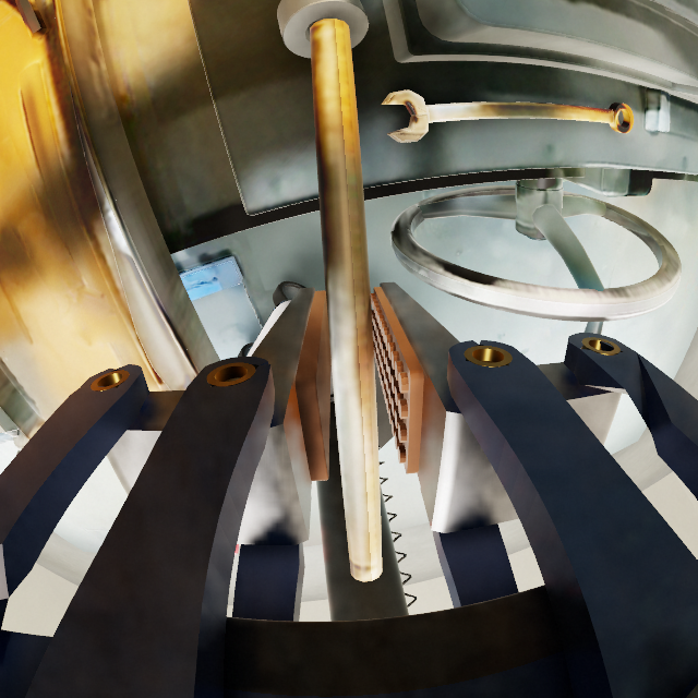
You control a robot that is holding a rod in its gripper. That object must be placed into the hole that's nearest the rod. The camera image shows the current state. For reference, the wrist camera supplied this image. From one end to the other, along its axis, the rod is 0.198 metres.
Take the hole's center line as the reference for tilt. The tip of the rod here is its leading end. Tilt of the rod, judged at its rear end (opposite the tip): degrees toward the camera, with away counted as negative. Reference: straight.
-7°
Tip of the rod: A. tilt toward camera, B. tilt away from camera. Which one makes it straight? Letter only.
B
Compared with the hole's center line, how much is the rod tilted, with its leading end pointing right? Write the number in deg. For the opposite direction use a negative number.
+11
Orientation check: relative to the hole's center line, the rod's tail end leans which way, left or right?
Left
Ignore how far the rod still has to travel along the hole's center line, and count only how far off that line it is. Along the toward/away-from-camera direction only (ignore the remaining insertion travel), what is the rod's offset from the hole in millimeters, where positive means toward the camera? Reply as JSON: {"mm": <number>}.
{"mm": 4}
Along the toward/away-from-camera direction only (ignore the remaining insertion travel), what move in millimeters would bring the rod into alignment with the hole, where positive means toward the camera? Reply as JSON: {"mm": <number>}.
{"mm": -4}
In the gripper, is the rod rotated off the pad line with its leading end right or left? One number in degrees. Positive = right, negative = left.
0
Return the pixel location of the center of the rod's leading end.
(329, 29)
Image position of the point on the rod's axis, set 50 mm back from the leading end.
(338, 159)
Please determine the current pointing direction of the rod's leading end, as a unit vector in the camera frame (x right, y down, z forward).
[-0.07, -0.97, -0.22]
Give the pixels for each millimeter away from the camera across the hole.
1.9
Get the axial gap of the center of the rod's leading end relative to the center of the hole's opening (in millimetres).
4 mm
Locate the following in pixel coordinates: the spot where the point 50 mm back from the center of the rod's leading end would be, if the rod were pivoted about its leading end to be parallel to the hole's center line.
(368, 146)
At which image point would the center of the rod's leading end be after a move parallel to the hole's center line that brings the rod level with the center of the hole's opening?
(326, 23)
